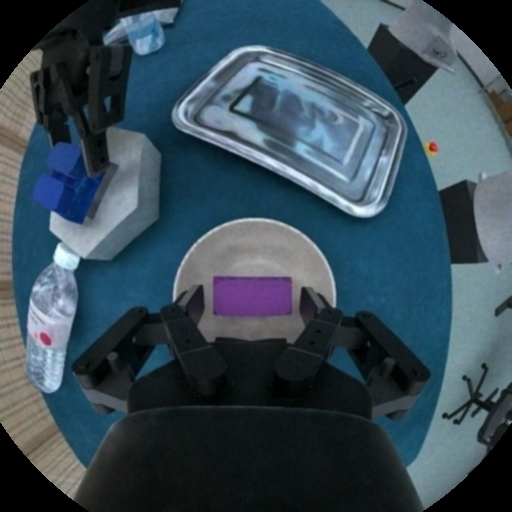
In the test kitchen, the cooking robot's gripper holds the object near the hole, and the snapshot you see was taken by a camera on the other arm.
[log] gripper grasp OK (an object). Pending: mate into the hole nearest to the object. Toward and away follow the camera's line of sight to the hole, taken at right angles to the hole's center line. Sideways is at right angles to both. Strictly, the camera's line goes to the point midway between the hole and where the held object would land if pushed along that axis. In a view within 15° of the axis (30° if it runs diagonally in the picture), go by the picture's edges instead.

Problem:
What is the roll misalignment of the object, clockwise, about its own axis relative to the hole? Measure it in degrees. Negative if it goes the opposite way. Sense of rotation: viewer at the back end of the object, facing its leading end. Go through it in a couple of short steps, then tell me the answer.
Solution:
Across its leading end, its midline runs from (67, 215) to (93, 158)
Matched to the hole, that would run from (66, 215) to (94, 158)
So it's rolled about 2° anticlockwise
Answer: -2
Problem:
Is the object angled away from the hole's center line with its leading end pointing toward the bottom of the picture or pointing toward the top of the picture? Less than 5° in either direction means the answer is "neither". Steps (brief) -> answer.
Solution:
Leading end at (79, 186)
30 mm back along its center line: (58, 175)
If it were straight, that would be at (58, 176)
The difference has a component of 0.7 px toward the top of the picture
At about 1.15 px/mm, that's 0.7 / 1.15 = 0.6 mm
Its back end leans asin(0.6 / 30) = 1° that way, so its leading end points toward the bottom of the picture
Answer: neither
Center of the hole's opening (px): (87, 183)
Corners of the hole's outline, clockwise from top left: (87, 149), (121, 161), (91, 223), (61, 203)
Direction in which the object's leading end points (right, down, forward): [-0.01, 0.07, 1.00]
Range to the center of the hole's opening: 23.9 cm
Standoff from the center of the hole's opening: 8.6 mm
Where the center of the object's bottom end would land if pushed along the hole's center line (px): (84, 188)
